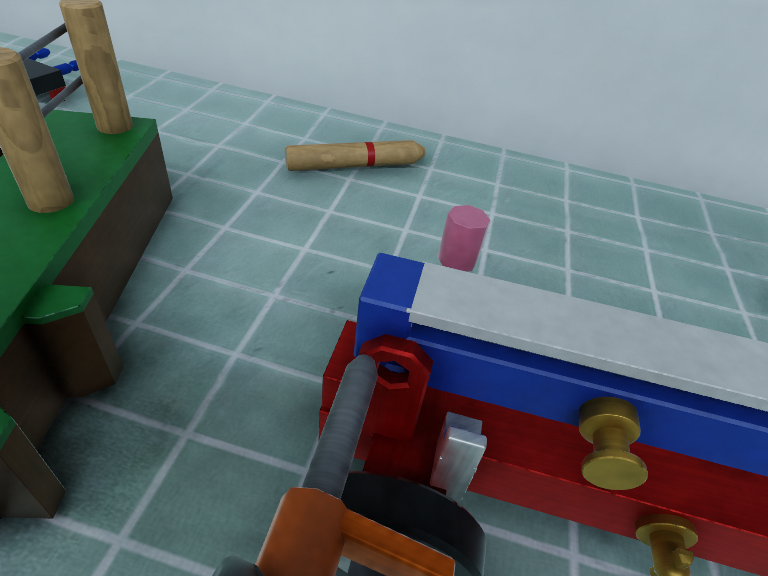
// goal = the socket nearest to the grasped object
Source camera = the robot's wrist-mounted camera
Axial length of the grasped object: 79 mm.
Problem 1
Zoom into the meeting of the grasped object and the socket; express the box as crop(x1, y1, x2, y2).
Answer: crop(290, 280, 510, 500)
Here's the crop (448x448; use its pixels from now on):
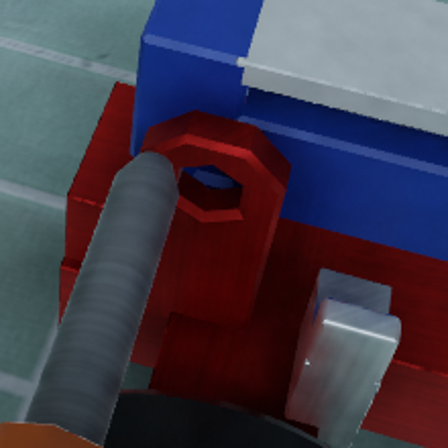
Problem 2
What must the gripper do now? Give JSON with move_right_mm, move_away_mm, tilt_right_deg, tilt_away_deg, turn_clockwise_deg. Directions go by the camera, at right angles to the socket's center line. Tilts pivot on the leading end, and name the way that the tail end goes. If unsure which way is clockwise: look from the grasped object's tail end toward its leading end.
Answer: {"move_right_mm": 7.4, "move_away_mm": 6.0, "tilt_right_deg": -1, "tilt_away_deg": 1, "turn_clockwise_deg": 0}
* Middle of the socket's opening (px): (207,194)
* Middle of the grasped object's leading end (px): (154,163)
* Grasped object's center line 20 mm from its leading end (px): (107,302)
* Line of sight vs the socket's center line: 53°
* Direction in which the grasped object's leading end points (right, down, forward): [0.23, -0.64, 0.74]
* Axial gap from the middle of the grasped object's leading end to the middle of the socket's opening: 2.6 mm
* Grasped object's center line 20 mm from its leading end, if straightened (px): (105,302)
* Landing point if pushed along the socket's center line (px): (160,147)
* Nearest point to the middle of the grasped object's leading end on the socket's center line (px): (202,210)
